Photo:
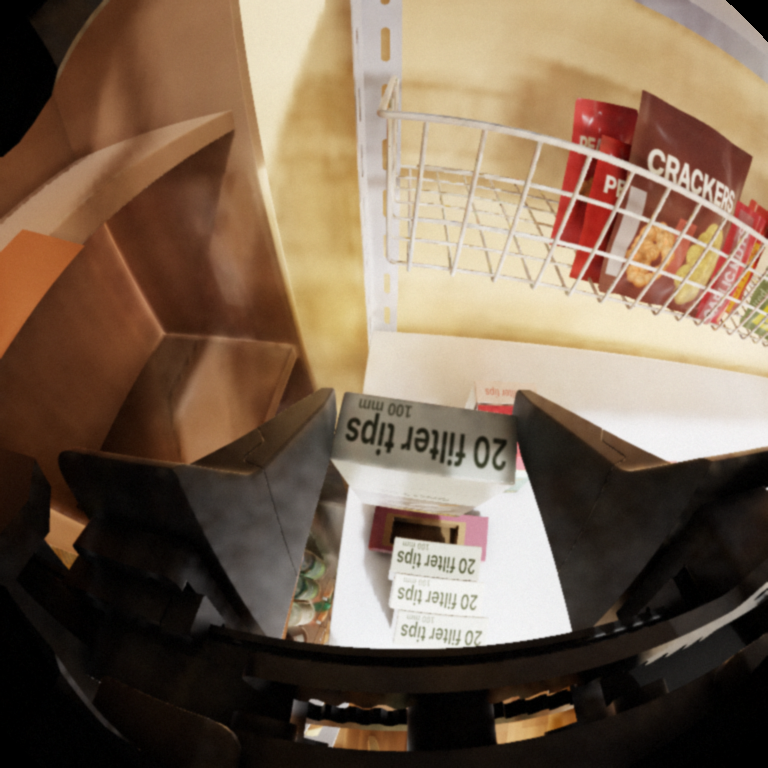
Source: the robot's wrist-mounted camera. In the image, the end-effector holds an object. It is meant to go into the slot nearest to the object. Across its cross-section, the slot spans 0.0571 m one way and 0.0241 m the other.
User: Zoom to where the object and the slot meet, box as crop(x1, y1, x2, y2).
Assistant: crop(270, 360, 530, 620)
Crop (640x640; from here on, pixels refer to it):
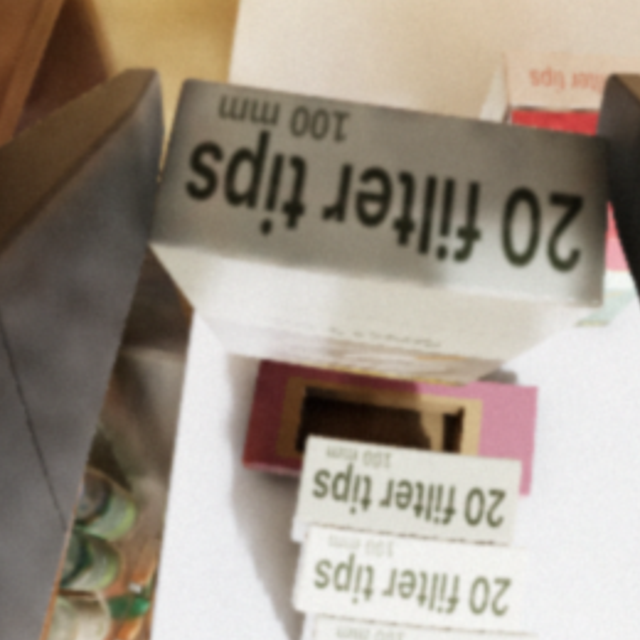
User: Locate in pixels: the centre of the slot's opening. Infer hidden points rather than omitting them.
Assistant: (380, 429)
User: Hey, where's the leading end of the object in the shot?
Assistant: (351, 324)
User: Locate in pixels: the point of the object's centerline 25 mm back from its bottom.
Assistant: (357, 304)
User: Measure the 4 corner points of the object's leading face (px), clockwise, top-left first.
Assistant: (241, 259), (476, 293), (464, 388), (223, 352)
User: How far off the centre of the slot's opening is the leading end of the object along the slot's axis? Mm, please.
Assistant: Unclear when looking along the axis: probably 93 to 125 mm. A side view would settle it.
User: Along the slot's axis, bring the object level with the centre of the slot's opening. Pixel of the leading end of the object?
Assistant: (330, 417)
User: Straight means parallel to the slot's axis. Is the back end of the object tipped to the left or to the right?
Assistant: left
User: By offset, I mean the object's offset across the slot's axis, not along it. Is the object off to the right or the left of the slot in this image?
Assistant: The left
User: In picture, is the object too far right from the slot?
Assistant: No
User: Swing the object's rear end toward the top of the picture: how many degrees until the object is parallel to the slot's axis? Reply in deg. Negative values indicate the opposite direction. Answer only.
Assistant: 8
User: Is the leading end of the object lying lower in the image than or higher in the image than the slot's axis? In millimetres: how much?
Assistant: 4.7 mm higher
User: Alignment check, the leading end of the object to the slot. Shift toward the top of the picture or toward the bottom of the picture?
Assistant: down
